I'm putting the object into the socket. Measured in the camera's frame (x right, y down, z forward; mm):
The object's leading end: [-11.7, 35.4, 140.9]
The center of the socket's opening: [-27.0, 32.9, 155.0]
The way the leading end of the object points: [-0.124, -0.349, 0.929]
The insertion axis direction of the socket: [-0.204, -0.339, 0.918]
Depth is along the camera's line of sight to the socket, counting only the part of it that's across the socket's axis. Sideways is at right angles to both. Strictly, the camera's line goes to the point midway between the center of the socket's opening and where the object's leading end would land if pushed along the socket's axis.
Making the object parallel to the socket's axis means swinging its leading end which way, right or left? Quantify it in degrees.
left, 4.6°
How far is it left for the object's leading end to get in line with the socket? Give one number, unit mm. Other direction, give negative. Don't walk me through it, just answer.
12.3
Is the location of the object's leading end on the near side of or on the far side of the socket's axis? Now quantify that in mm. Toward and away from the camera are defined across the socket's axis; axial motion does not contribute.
near side, 1.5 mm
